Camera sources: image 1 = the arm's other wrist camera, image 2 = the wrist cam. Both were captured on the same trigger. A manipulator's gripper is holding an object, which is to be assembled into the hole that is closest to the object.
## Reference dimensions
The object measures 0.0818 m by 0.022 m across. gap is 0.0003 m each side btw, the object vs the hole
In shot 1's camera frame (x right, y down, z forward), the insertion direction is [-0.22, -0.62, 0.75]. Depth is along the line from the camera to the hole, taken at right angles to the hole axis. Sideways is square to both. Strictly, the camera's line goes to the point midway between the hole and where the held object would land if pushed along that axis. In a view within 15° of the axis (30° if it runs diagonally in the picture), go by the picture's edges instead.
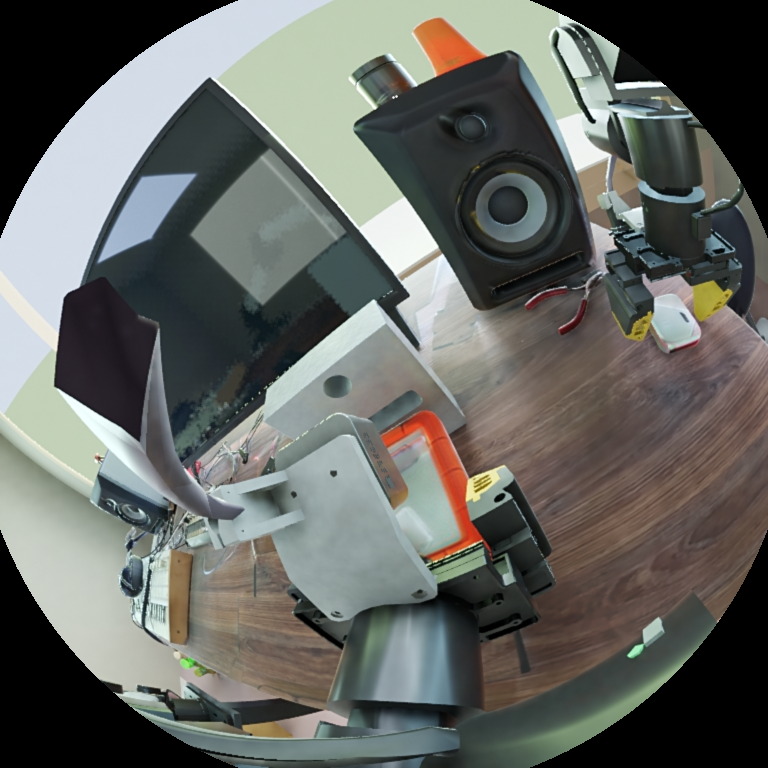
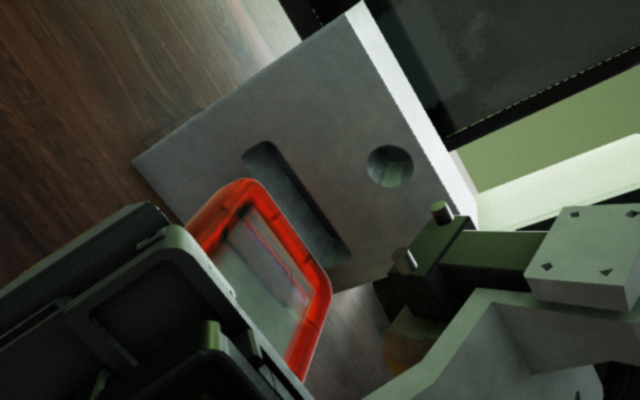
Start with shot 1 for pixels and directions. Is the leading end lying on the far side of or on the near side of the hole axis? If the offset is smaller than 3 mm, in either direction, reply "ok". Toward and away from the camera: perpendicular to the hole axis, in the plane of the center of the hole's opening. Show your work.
Shot 1: leading end at (394, 434), hole at (380, 421)
Shot 2: leading end at (283, 236), hole at (298, 208)
Let g be the gap along the axis, d the offset away from shot 1's camera, and s the offset to the right in shot 1
s ≈ 8.1 mm
In shot 1 it looks 14.2 mm out along the axis: 0.75 g + 0.66 d - 0.01 s = 14.2
In shot 2 it looks 0.3 mm across the axis (right is positive): -0.81 d + 0.59 s = 0.3
Solving: g = 14.2 mm, d = 5.5 mm
Final answer: far side
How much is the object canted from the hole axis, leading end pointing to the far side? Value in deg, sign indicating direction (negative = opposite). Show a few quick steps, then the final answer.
If it were straight, the object would be seen about 52° from end-on
It's seen about 52° from end-on
Its back end leans 52 - 52 = 0°
Final answer: 0
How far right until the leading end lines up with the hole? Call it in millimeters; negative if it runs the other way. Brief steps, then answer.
Leading end at (394, 434), hole at (380, 421)
Gap along the axis ≈ 14.2 mm
Pushed straight in, it lands at (390, 422)
Its miss has a component of 9.1 px right
Scale that way ≈ 1.13 px/mm
Offset = 9.1 / 1.13 = 8.1 mm
Final answer: -8.1
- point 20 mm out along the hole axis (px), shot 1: (385, 438)
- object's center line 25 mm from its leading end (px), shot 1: (401, 457)
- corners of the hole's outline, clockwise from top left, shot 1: (337, 439), (411, 388), (424, 401), (353, 449)
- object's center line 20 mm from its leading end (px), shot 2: (269, 259)
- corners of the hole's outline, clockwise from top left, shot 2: (237, 155), (269, 136), (355, 258), (323, 270)
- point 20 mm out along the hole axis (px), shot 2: (286, 229)
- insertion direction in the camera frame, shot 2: [0.26, -0.51, 0.82]
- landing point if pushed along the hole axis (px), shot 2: (291, 221)
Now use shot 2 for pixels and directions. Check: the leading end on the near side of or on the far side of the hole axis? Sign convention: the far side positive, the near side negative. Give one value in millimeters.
9.8
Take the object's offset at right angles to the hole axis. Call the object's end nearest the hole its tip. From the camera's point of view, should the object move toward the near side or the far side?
Toward the near side.
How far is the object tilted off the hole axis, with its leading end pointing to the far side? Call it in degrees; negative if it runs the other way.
0
